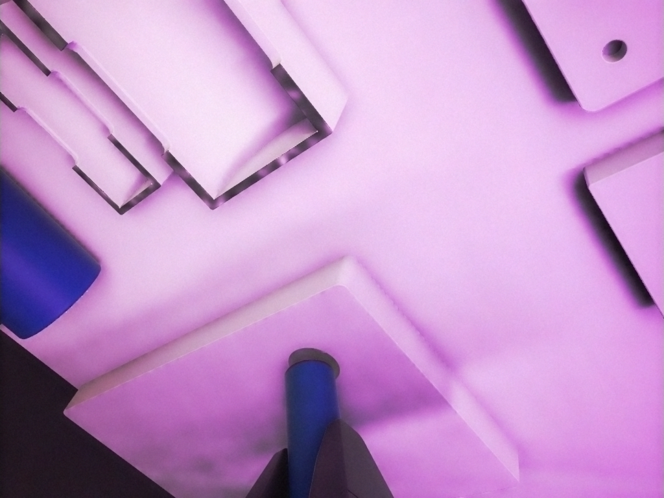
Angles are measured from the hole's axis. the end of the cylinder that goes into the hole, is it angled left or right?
left
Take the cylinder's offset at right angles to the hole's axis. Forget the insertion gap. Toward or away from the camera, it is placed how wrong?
Too much toward the camera
